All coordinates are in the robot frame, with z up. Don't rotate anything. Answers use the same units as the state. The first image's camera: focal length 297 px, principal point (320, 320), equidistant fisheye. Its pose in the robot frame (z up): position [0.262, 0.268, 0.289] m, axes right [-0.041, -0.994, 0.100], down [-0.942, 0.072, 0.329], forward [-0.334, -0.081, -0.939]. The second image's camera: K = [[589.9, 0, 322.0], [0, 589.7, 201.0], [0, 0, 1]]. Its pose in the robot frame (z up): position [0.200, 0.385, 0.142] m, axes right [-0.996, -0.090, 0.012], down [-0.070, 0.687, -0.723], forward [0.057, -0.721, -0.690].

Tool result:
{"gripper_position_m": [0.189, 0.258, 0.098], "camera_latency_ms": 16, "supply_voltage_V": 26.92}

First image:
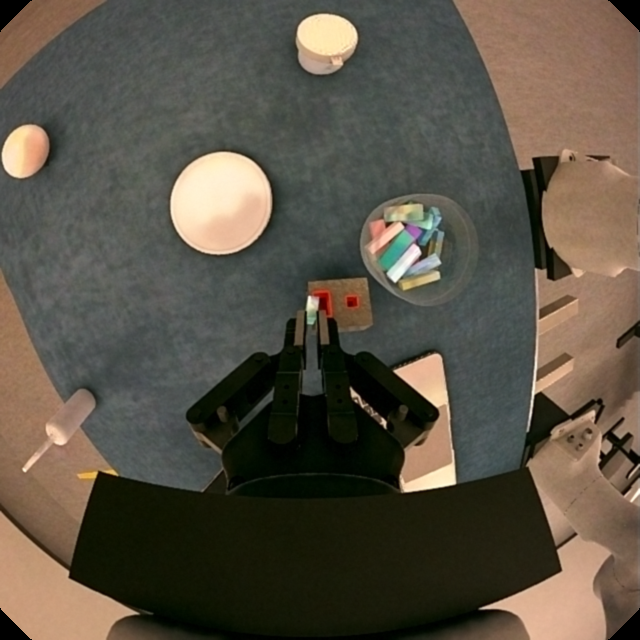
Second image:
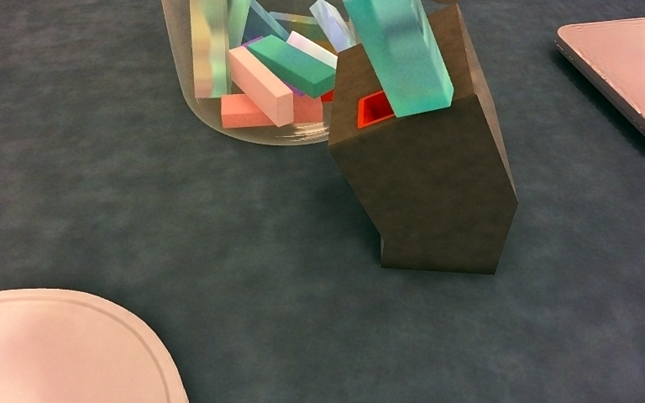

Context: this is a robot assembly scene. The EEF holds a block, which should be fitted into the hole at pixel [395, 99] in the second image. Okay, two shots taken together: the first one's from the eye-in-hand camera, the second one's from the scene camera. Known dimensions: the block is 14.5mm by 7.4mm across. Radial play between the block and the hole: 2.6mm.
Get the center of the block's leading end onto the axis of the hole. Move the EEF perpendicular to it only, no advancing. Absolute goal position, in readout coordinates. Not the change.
[0.197, 0.246, 0.094]
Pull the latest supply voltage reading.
26.92 V
